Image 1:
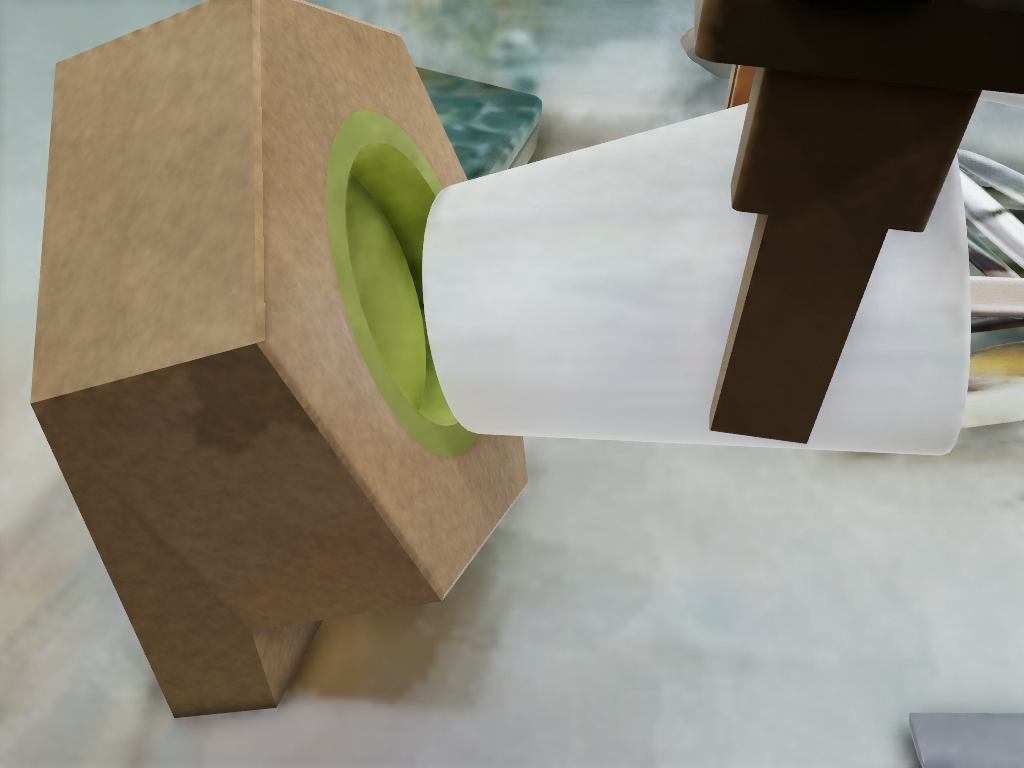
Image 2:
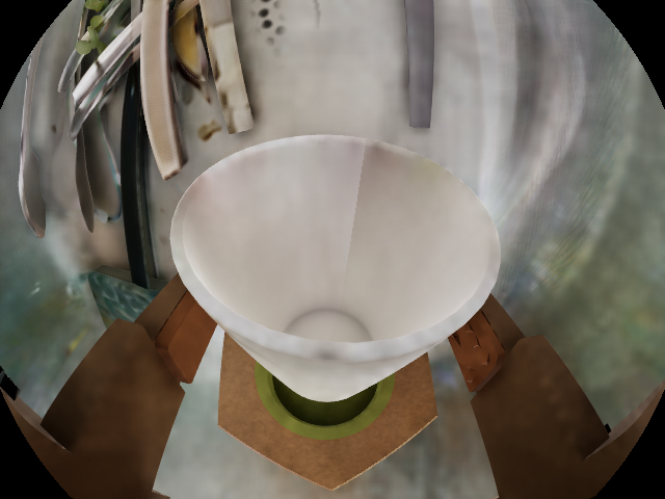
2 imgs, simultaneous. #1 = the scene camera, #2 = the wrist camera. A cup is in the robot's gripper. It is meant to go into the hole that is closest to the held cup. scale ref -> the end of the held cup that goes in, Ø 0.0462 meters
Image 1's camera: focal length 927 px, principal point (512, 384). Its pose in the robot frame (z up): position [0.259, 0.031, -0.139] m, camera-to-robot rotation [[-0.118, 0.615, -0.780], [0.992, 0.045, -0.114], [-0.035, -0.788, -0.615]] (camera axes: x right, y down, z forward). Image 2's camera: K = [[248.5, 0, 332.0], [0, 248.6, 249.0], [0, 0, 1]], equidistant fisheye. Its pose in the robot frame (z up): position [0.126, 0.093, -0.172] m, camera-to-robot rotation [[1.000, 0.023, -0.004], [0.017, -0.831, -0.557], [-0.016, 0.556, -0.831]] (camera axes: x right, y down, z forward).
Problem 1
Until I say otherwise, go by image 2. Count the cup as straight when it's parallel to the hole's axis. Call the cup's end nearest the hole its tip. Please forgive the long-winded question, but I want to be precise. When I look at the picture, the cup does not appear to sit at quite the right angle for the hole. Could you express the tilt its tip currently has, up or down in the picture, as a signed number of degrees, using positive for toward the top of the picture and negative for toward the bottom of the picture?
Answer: -8°
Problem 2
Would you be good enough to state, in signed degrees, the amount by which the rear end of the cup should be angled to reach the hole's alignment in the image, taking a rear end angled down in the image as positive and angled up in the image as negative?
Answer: +8°
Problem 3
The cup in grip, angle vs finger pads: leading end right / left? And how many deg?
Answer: 0°
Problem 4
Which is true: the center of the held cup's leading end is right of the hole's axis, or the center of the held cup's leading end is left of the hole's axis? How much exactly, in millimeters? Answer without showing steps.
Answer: Right, 0.6 mm
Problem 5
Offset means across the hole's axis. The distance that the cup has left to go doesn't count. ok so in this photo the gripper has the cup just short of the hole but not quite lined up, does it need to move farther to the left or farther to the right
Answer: farther to the left
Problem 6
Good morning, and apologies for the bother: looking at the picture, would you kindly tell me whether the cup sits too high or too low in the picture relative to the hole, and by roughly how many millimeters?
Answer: Too high, by 7.1 mm
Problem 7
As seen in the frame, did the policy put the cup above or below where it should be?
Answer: Above
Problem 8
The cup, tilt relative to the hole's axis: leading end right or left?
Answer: Left
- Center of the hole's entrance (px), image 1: (420, 284)
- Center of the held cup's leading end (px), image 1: (465, 310)
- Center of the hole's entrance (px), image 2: (324, 370)
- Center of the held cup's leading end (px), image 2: (326, 351)
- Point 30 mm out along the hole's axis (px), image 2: (322, 354)
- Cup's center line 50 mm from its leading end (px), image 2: (332, 278)
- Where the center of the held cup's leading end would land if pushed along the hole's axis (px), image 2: (326, 354)
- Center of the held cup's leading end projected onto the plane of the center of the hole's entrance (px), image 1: (436, 318)
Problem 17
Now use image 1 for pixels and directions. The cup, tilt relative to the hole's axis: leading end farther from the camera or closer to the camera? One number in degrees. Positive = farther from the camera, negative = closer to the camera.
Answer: -2
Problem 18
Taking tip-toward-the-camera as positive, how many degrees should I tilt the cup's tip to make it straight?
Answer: -2 degrees
